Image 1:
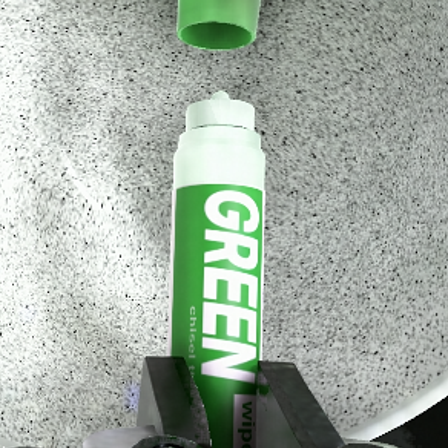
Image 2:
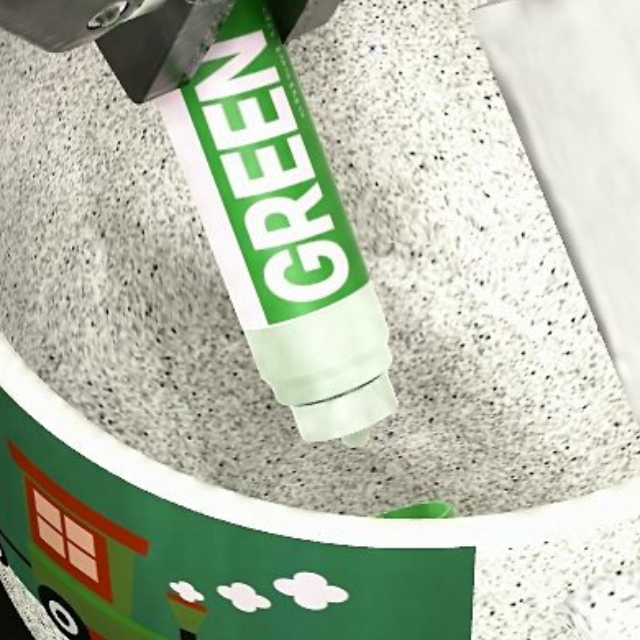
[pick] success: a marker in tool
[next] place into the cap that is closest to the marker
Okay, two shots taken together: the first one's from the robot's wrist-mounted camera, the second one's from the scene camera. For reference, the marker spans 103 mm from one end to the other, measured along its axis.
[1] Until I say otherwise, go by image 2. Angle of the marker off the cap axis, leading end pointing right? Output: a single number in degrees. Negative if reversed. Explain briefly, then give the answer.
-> Leading end at [359, 446]
50 mm back along its center line: [228, 92]
If it were straight, that would be at [245, 84]
The difference has a component of 18.8 px left
At about 7.8 px/mm, that's 18.8 / 7.8 = 2.4 mm
Its rear end leans asin(2.4 / 50) = 3° that way, so its leading end points right
Answer: 3
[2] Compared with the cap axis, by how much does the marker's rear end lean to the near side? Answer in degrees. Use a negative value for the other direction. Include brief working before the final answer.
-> If it were straight, the marker would be seen about 78° from end-on
It's seen about 76° from end-on
Its rear end leans 78 - 76 = 2° to the near side, so its leading end points to the far side
Answer: 2
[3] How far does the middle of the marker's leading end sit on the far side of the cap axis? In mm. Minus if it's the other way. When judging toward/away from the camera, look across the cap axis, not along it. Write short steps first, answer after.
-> Image 2: leading end at [359, 446], cap at [395, 522]
Image 1: leading end at [220, 91], cap at [215, 36]
Let g be the gap along the axis, d the offset away from image 2's camera, and s the offset to the right in image 2
s ≈ -1.5 mm
In image 2 it looks 11.0 mm out along the axis: 0.97 g + 0.23 d = 11.0
In image 1 it looks 1.9 mm across the axis (right is positive): -0.54 d - 0.84 s = 1.9
Solving: g = 11.6 mm, d = -1.2 mm
Answer: -1.2
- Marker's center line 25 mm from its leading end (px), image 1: [217, 213]
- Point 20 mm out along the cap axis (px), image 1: [207, 131]
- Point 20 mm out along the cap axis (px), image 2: [351, 381]
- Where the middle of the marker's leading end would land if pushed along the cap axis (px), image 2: [385, 528]
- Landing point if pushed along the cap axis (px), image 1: [225, 36]
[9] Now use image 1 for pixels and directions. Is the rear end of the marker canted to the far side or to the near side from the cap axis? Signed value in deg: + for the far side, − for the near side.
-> 0
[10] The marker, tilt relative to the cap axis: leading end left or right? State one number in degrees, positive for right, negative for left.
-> -4
